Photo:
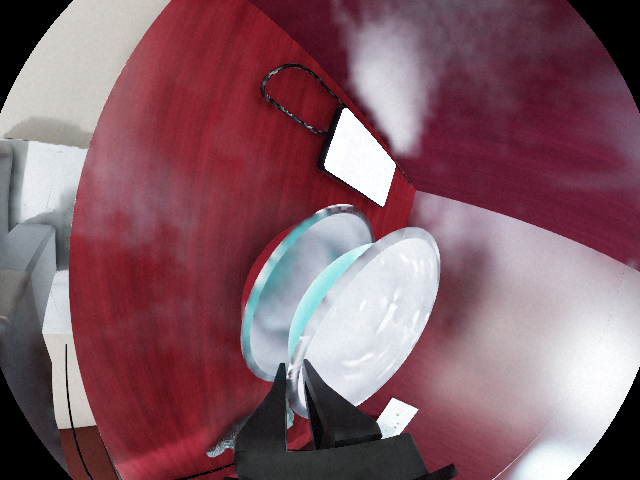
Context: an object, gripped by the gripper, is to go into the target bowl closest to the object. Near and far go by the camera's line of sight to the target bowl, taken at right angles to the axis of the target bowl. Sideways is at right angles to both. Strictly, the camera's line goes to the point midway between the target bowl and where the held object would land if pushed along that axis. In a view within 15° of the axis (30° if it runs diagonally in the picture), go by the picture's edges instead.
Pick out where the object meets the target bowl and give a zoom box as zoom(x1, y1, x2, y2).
zoom(170, 150, 480, 460)
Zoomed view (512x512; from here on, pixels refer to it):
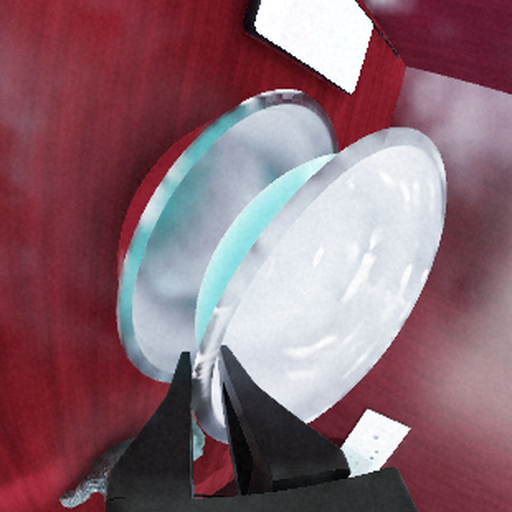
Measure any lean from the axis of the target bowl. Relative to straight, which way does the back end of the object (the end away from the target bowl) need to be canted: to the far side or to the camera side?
Far side
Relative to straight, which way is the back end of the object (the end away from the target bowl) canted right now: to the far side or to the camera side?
Camera side
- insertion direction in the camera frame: [-0.76, -0.30, 0.58]
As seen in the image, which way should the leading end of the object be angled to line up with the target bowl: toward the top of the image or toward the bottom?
bottom
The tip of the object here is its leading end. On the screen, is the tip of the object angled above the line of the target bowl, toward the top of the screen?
Yes
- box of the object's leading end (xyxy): [207, 176, 349, 342]
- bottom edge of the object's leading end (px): (236, 341)
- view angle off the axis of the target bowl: 62 degrees
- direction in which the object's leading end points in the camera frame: [-0.61, -0.27, 0.75]
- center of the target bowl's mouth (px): (257, 252)
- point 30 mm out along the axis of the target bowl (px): (299, 275)
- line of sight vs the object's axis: 55 degrees
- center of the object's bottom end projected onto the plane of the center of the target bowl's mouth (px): (258, 249)
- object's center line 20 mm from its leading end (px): (314, 283)
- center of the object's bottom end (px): (288, 265)
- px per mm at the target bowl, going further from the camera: 0.8
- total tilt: 13 degrees
